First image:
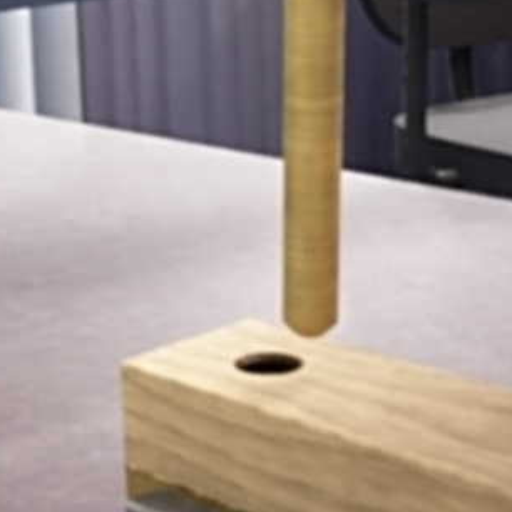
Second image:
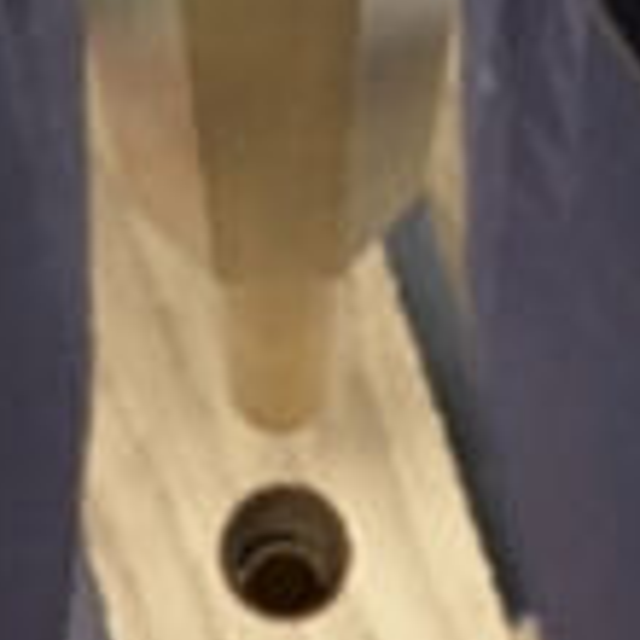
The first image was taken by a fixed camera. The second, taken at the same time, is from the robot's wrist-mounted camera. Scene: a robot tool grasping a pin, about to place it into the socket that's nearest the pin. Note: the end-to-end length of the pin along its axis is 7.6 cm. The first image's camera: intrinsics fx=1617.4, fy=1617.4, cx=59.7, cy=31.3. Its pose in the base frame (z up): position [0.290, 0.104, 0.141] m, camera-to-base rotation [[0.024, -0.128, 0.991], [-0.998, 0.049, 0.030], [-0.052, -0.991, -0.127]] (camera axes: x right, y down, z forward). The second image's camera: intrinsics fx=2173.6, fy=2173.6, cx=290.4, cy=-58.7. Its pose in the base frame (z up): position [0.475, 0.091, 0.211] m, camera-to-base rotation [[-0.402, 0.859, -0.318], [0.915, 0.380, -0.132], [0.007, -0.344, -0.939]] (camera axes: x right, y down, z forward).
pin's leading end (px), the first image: (309, 332)
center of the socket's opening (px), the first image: (268, 363)
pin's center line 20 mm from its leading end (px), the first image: (312, 151)
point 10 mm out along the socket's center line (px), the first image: (265, 276)
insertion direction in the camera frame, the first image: [0.05, 0.99, 0.13]
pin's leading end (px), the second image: (279, 386)
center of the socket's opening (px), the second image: (286, 551)
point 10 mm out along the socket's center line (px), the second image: (287, 536)
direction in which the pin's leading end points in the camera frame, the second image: [0.00, 0.41, 0.91]
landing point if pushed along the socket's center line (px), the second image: (279, 401)
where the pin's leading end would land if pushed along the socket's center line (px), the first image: (311, 385)
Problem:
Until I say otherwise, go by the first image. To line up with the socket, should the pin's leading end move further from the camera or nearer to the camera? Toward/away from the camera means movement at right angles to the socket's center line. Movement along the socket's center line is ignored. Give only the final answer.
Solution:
further
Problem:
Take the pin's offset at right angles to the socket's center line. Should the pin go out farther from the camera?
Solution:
Yes
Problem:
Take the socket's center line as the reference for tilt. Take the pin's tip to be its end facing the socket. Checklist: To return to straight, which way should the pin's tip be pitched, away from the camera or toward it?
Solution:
The tip should be pitched 3° toward the camera.
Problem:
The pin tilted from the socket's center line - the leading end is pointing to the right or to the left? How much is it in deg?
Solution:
2° left
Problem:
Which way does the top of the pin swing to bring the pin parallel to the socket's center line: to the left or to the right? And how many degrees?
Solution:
2° left
